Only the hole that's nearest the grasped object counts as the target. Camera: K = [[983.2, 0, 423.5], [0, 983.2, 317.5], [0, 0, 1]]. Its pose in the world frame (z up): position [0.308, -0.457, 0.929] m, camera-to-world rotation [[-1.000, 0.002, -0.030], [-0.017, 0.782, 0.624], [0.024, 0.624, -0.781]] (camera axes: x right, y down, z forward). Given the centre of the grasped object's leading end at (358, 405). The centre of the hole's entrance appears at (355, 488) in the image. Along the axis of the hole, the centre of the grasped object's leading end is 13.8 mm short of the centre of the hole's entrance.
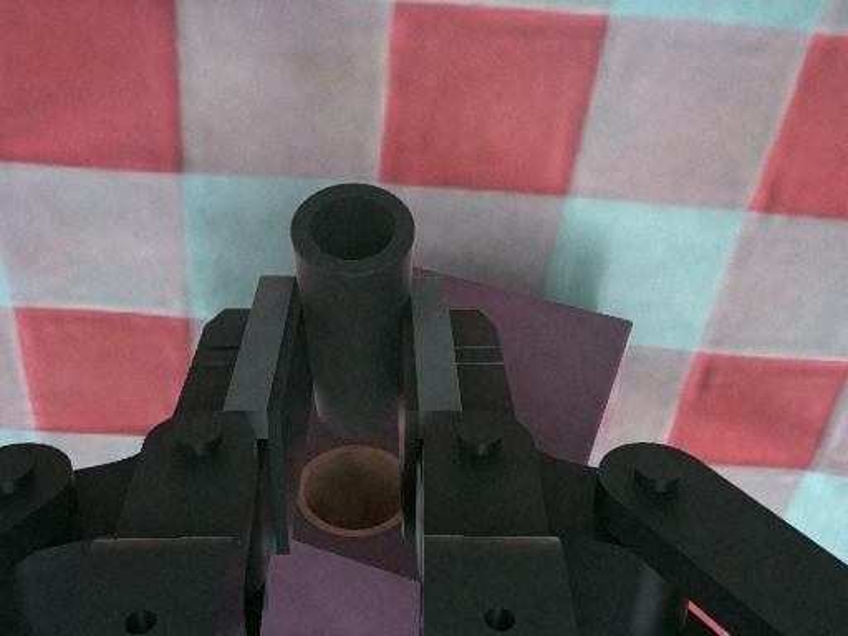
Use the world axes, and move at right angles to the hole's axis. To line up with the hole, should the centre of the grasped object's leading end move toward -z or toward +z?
+z
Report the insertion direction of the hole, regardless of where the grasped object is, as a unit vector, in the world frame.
[0.03, 1.00, 0.00]
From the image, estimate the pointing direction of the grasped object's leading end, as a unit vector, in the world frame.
[0.01, 0.96, -0.26]
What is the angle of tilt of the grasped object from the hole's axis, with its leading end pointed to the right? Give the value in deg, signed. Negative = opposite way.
1
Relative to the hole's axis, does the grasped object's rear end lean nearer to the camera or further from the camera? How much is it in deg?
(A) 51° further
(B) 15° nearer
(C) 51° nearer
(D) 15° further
B
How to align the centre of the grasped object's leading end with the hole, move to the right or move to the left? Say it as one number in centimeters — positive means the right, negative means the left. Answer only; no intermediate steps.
-0.05
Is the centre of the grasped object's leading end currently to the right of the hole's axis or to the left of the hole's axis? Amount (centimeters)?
0.05 cm right
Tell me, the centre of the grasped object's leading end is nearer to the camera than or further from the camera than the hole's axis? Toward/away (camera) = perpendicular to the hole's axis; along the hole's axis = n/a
Further
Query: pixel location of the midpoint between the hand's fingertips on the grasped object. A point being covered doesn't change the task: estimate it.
(353, 355)
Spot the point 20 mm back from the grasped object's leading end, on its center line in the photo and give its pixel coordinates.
(356, 335)
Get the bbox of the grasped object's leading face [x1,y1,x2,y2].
[316, 369, 400, 442]
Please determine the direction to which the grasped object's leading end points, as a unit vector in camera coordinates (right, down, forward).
[-0.04, 0.59, 0.81]
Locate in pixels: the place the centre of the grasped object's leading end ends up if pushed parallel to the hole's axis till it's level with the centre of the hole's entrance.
(358, 462)
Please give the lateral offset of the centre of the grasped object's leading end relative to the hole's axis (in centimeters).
0.61
